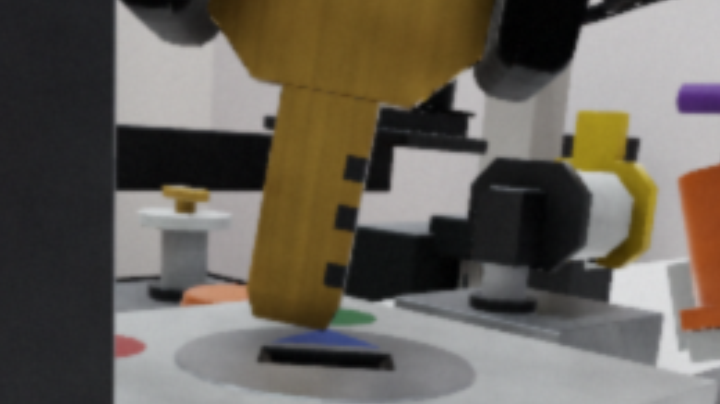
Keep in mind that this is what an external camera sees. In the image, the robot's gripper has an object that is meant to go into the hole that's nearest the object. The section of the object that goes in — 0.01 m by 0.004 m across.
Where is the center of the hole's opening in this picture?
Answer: [326, 358]
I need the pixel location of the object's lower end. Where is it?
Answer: [289, 323]
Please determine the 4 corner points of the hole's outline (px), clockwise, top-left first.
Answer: [267, 347], [384, 354], [388, 369], [263, 361]
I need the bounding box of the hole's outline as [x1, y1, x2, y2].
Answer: [263, 347, 388, 369]
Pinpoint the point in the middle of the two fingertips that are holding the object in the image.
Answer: [346, 29]
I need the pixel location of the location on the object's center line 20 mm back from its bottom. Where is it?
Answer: [324, 134]
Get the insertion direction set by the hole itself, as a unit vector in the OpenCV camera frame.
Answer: [-0.06, 0.97, 0.25]
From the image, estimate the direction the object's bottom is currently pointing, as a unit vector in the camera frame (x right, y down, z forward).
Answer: [-0.19, 0.96, 0.23]
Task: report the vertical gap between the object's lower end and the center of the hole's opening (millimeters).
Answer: 1.6 mm
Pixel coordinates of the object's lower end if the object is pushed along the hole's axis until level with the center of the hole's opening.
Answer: [288, 338]
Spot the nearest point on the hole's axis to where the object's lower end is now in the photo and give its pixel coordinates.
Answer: [327, 341]
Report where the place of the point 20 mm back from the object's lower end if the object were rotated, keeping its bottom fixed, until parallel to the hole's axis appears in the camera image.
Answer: [299, 131]
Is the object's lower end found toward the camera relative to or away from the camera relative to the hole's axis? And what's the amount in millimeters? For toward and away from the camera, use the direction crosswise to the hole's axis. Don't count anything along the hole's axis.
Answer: away, 8.1 mm
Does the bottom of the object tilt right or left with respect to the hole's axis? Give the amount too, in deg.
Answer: left, 7 deg
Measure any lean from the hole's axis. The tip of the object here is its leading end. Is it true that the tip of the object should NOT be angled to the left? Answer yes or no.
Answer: yes
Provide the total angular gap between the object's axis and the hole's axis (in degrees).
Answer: 7 deg
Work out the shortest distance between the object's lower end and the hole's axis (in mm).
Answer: 9.0 mm
